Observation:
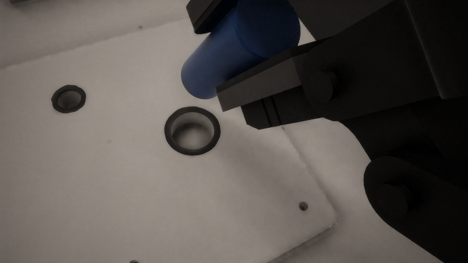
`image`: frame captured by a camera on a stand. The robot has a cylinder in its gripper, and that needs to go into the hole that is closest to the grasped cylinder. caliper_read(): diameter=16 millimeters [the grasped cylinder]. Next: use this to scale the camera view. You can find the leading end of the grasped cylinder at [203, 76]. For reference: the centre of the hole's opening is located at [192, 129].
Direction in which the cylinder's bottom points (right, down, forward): [-0.36, 0.08, 0.93]
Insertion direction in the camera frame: [-0.13, 0.47, 0.87]
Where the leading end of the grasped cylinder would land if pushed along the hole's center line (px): [200, 111]

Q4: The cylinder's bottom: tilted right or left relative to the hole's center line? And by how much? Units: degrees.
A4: Left, 15 deg

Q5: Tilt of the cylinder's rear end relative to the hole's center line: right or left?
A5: Right

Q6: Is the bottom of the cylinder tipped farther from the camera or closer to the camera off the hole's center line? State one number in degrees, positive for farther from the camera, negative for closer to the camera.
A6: 22

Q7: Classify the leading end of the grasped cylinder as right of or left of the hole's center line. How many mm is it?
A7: Right, 2.4 mm

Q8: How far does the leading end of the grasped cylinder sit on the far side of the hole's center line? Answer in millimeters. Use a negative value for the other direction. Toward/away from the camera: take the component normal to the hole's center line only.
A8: 8.6
